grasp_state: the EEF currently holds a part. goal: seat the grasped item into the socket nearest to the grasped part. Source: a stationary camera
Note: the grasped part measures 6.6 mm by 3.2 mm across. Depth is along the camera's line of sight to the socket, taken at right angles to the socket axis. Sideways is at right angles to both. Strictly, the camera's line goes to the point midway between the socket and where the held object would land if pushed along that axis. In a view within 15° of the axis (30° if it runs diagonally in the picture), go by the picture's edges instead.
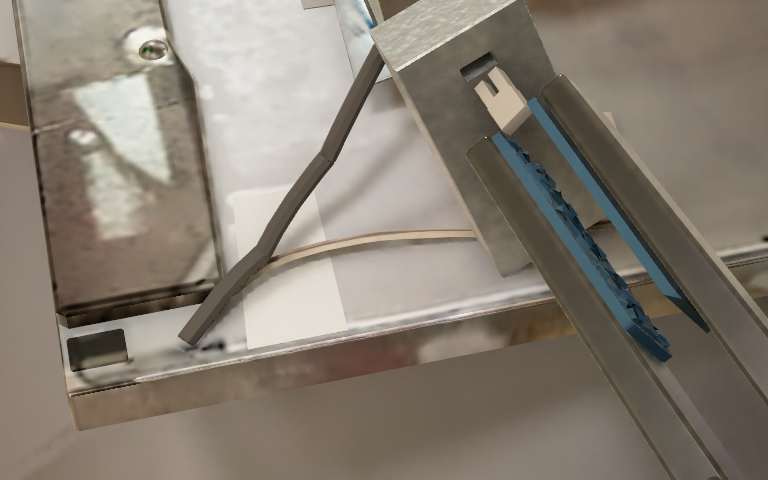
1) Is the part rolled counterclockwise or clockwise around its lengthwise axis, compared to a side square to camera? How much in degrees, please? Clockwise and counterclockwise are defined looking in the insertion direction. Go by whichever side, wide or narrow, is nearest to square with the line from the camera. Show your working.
Across its leading end, its midline runs from [478, 91] to [500, 68]
Square to the camera, that would run from [475, 89] to [502, 70]
So it's rolled about 15° counterclockwise
Final answer: 15 degrees counterclockwise

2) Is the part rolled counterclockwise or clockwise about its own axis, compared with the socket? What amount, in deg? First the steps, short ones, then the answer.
Across its leading end, its midline runs from [478, 91] to [500, 68]
Matched to the socket, that would run from [475, 88] to [502, 71]
So it's rolled about 22° counterclockwise
Final answer: 22 degrees counterclockwise

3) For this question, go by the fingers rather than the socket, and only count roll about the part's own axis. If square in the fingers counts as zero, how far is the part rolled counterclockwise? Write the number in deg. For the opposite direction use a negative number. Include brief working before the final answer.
Across its leading end, its midline runs from [478, 91] to [500, 68]
Square in the fingers, that would run from [476, 90] to [501, 69]
So it's rolled about 8° counterclockwise
Final answer: 8

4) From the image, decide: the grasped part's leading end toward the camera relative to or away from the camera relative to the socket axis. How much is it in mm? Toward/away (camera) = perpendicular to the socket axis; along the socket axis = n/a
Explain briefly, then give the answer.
Leading end at [489, 80], socket at [479, 66]
Gap along the axis ≈ 2.1 mm
Pushed straight in, it lands at [484, 73]
Its miss has a component of 9.1 px away from the camera
Scale that way ≈ 3.53 px/mm
Offset = 9.1 / 3.53 = 2.6 mm
Final answer: 2.6 mm away

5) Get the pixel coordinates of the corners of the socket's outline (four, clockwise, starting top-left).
[459, 69], [492, 49], [499, 62], [465, 83]

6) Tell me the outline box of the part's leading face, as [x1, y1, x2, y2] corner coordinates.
[473, 65, 504, 94]

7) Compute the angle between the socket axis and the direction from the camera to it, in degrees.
47

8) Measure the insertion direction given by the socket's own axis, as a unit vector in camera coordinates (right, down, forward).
[-0.40, -0.64, 0.65]

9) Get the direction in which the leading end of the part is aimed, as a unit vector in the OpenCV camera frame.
[-0.38, -0.64, 0.67]

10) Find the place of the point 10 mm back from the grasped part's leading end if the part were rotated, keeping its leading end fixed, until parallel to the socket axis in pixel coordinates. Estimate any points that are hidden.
[511, 111]
